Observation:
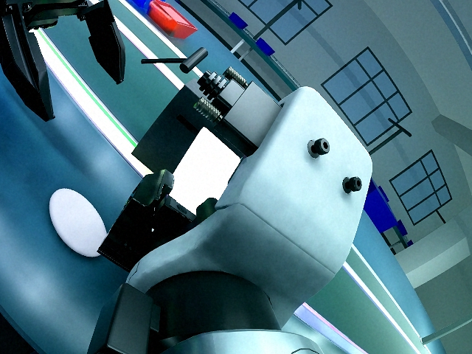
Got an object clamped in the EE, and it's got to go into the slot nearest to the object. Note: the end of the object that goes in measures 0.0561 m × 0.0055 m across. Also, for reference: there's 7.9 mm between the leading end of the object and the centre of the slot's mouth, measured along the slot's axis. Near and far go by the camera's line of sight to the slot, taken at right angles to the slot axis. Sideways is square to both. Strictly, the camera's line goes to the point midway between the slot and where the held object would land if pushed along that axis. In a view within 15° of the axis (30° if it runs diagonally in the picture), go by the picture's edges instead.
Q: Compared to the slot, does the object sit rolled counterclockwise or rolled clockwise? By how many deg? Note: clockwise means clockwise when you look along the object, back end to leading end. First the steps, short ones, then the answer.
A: Across its leading end, its midline runs from x=203, y=128 to x=238, y=159
Matched to the slot, that would run from x=203, y=127 to x=238, y=159
So it's rolled about 1° counterclockwise
So: counterclockwise, 1°
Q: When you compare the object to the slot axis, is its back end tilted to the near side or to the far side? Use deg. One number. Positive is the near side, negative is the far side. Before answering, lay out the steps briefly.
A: If it were straight, the object would be seen about 28° from end-on
It's seen about 28° from end-on
Its back end leans 28 - 28 = 0°
So: 0
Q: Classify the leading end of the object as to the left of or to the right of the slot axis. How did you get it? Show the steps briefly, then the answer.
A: Leading end at x=221, y=143, slot at x=196, y=132
Gap along the axis ≈ 7.9 mm
Pushed straight in, it lands at x=222, y=140
Its miss has a component of 27.0 px right
Scale that way ≈ 0.86 px/mm
Offset = 27.0 / 0.86 = 31.4 mm
So: right
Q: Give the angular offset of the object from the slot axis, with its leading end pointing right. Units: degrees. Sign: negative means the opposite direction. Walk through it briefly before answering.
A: Leading end at x=221, y=143
50 mm back along its center line: x=211, y=166
If it were straight, that would be at x=211, y=166
The difference has a component of 0.2 px right
At about 1.05 px/mm, that's 0.2 / 1.05 = 0.2 mm
Its back end leans asin(0.2 / 50) = 0° that way
So: 0
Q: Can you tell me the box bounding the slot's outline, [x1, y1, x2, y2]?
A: [176, 114, 216, 150]
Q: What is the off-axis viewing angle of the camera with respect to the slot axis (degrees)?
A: 29°
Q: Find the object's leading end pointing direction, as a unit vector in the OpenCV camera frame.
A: [0.13, -0.55, 0.83]
